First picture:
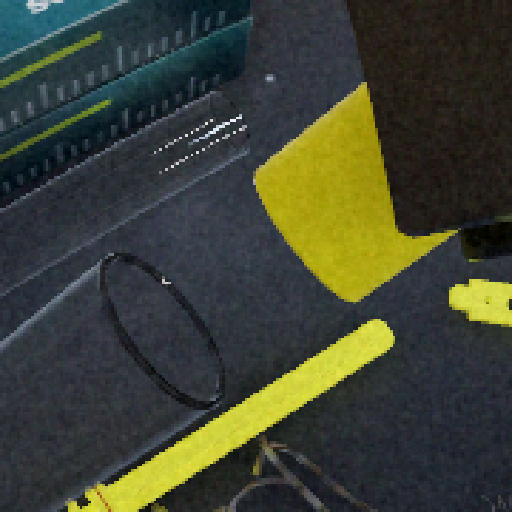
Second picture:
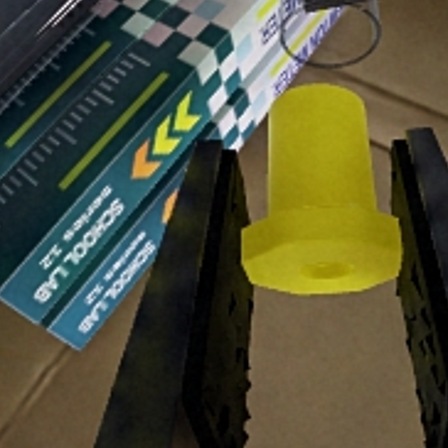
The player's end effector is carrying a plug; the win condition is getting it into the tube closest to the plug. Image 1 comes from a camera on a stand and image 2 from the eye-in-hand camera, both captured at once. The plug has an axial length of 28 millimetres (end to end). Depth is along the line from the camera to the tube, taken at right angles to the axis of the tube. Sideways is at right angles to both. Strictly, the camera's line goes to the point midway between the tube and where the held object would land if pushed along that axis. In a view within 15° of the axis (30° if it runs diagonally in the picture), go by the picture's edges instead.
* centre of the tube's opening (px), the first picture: x=167, y=327
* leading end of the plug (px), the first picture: x=306, y=236
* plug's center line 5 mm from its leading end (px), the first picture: x=346, y=206
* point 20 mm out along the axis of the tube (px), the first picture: x=326, y=212
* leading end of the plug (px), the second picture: x=316, y=110
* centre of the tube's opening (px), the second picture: x=330, y=37
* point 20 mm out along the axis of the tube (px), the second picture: x=335, y=127
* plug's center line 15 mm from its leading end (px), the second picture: x=321, y=189
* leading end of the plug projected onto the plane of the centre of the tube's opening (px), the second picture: x=314, y=38
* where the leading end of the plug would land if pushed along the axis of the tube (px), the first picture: x=180, y=327

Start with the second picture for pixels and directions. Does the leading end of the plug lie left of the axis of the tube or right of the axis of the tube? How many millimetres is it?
3 mm left

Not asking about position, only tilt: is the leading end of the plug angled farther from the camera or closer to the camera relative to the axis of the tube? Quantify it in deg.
1 deg closer

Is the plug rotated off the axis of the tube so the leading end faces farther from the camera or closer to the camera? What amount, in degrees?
1 deg closer

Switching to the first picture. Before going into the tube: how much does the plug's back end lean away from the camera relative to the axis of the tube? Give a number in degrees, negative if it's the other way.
0
